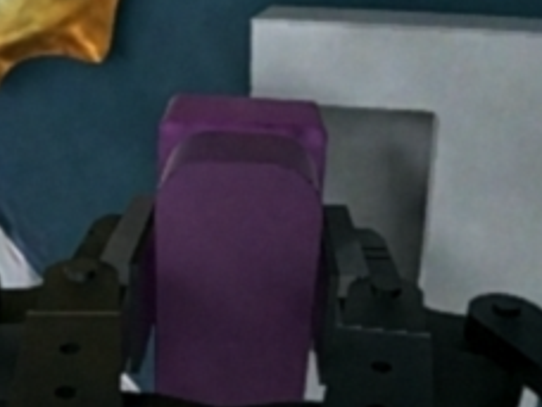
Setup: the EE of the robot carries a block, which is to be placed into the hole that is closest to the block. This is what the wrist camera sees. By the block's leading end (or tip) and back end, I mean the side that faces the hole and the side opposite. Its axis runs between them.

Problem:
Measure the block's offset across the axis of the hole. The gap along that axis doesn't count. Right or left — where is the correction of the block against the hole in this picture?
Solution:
Right
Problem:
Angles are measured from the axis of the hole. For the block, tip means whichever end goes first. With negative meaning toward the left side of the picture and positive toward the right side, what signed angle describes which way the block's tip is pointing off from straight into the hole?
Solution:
-11°
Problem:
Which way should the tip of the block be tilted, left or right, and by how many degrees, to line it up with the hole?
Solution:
Right, 11 degrees
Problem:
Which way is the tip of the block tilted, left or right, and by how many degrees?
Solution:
Left, 11 degrees
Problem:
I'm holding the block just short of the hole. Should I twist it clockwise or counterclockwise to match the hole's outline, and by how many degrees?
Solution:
Counterclockwise, 2 degrees.
